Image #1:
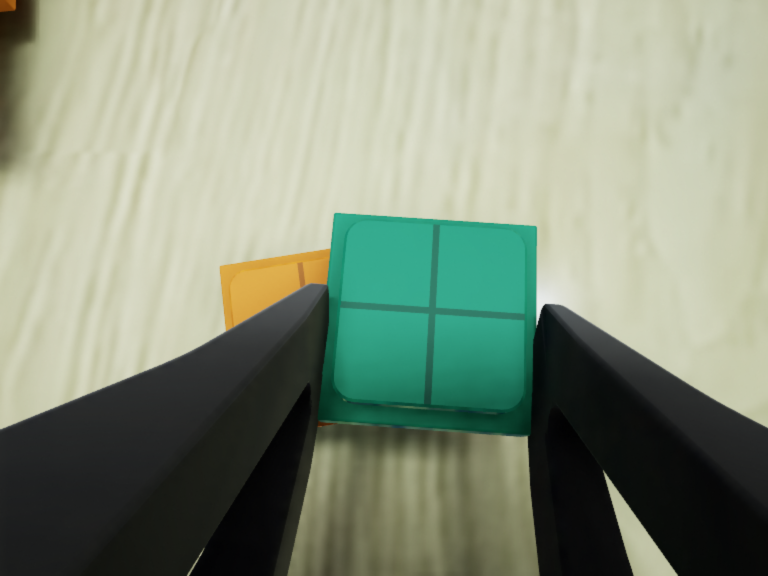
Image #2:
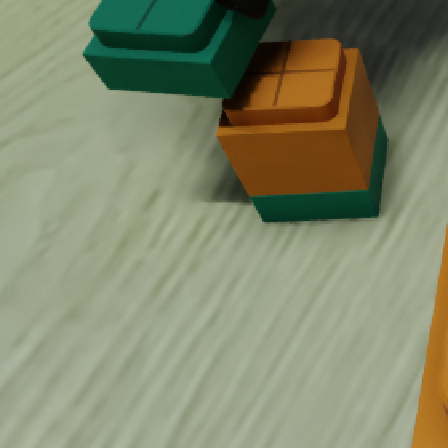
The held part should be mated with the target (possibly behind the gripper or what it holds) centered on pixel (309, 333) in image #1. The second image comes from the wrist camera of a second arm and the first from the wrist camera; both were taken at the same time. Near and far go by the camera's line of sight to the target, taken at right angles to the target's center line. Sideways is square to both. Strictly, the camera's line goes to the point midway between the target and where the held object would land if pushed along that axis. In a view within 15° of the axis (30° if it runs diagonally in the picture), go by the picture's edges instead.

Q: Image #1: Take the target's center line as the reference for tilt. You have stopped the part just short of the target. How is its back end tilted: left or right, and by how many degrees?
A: Right, 2°
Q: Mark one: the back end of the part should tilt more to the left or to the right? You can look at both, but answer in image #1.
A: left
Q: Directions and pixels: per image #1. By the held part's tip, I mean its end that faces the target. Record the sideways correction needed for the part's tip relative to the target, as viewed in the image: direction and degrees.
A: Right, 2°
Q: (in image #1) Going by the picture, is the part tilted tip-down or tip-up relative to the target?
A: tip-down
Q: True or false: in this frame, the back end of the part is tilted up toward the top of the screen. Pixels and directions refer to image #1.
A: True
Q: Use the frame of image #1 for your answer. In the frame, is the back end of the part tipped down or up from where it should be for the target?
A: up
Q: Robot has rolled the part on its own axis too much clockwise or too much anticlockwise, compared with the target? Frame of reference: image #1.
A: clockwise
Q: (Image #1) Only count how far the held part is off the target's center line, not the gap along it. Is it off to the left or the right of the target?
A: right
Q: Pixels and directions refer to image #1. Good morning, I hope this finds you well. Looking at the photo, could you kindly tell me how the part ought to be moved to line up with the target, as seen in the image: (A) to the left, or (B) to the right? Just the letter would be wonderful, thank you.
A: A
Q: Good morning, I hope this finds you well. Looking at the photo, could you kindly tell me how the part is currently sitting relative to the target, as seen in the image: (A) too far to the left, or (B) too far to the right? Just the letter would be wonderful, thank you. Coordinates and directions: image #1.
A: B
